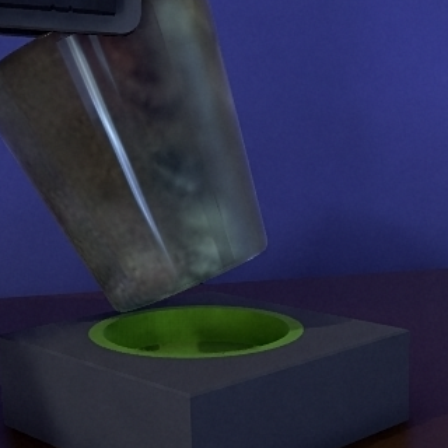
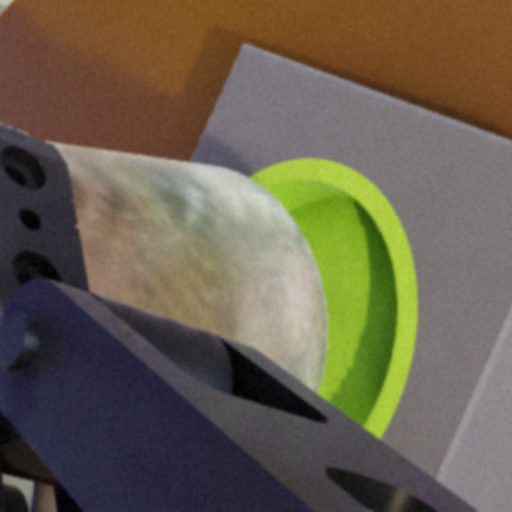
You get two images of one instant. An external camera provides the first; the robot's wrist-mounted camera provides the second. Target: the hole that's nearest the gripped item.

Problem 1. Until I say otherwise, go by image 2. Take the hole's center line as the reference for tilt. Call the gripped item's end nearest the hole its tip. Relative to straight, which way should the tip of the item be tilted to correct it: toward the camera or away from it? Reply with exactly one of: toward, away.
toward
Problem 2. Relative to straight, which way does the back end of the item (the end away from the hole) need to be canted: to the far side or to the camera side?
Far side
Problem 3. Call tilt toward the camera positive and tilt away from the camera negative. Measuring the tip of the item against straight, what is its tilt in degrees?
-9°
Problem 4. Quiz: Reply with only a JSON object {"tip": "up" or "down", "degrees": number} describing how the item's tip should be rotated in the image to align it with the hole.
{"tip": "down", "degrees": 21}
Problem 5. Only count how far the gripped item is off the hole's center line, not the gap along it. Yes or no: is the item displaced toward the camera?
Yes
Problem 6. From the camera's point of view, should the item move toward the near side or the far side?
Toward the far side.
